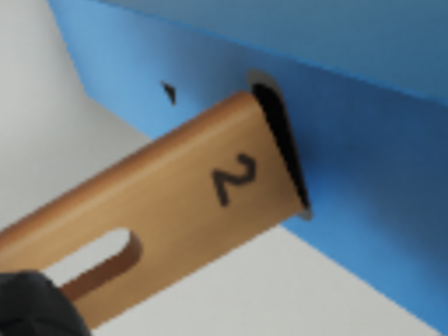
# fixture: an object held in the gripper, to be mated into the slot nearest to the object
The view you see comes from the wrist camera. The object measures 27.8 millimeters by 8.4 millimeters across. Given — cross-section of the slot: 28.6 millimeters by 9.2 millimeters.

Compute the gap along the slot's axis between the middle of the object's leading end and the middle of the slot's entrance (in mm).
2 mm

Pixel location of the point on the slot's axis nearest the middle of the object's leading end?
(270, 153)

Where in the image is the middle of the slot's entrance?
(280, 148)

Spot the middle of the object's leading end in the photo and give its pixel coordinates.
(270, 152)

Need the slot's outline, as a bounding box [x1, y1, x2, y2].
[253, 83, 306, 208]

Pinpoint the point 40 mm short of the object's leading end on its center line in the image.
(92, 255)

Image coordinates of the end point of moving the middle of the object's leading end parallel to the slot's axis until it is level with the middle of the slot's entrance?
(280, 146)

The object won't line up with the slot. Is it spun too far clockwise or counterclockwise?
It's spun 8° too far counterclockwise.

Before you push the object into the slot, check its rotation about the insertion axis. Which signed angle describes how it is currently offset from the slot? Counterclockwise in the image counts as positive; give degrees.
+8°

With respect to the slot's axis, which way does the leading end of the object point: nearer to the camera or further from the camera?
nearer

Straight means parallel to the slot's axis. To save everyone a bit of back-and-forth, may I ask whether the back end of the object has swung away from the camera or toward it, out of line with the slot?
Away
